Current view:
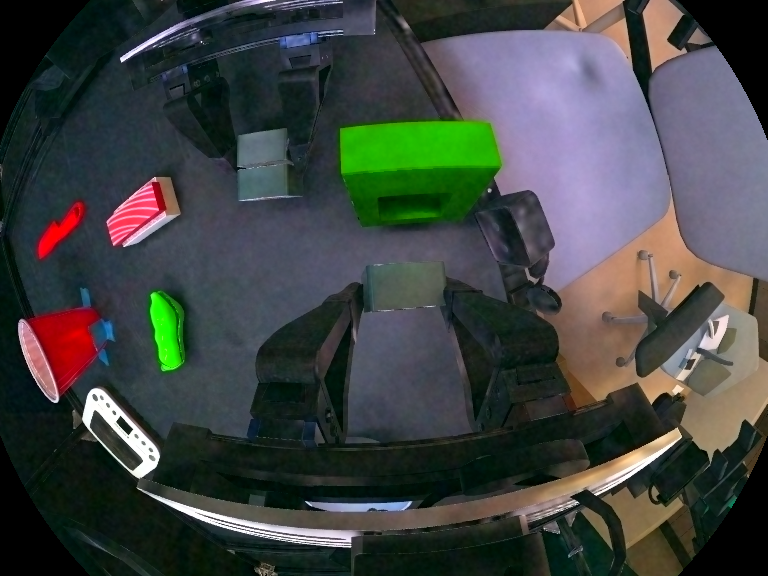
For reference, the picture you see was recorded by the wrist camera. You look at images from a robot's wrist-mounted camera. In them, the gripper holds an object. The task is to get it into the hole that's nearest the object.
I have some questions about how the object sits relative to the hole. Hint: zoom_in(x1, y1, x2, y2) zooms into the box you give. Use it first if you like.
zoom_in(270, 180, 490, 400)
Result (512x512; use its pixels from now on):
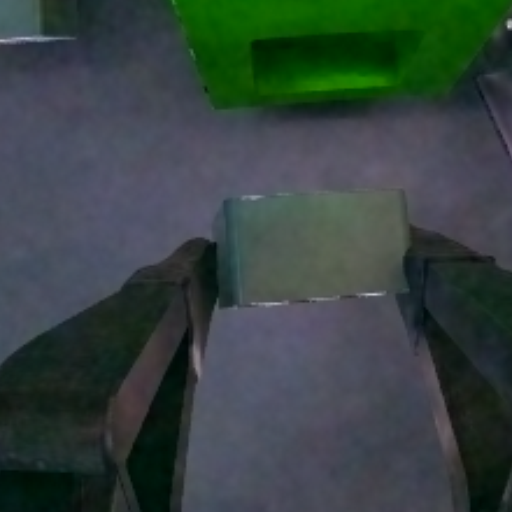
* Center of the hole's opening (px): (332, 64)
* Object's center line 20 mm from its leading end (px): (308, 296)
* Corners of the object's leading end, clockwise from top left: (224, 196), (408, 185), (356, 213), (210, 223)
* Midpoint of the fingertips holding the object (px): (303, 242)
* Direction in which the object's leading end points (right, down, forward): [-0.09, -0.99, 0.08]
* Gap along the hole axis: 33 mm
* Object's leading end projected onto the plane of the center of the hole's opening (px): (287, 64)

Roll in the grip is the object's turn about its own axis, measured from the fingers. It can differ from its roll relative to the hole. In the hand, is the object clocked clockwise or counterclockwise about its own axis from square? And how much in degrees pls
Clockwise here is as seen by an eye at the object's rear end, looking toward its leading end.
Clockwise, 10 degrees

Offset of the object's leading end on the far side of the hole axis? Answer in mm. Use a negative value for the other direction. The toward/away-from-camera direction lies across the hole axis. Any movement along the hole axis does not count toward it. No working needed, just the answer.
-3

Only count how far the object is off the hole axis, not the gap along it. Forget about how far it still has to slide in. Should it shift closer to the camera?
No

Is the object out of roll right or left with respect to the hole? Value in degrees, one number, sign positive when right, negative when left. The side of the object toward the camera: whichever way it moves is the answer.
+11

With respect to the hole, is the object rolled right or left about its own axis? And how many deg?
Right, 11 degrees
